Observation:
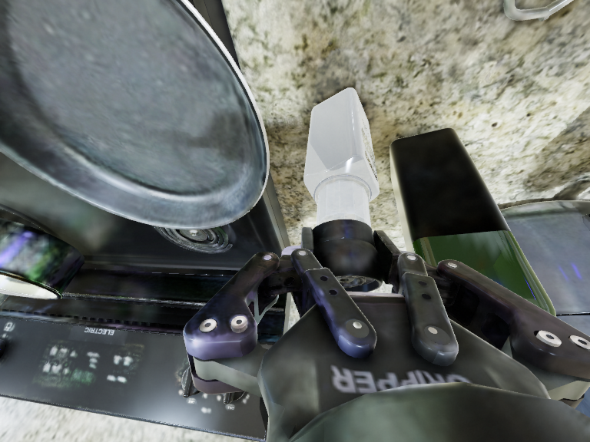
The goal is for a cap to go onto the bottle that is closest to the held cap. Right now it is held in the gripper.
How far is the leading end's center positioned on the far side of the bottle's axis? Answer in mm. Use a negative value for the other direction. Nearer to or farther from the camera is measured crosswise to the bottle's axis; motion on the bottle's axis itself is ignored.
2

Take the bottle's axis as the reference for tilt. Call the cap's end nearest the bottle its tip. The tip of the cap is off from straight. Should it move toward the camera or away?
away

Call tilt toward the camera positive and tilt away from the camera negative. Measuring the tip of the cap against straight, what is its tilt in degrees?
+6°

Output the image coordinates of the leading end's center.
(340, 235)

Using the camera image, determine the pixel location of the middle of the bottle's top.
(342, 228)

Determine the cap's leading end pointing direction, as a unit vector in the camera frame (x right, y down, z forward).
[0.02, -0.85, 0.52]

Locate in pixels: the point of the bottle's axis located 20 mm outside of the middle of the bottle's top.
(343, 251)

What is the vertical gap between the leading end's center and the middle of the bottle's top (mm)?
5

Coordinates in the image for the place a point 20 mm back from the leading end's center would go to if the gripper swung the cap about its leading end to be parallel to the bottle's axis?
(340, 258)

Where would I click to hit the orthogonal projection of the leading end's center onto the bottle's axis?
(342, 233)

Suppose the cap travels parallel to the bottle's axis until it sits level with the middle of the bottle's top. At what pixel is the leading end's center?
(340, 230)
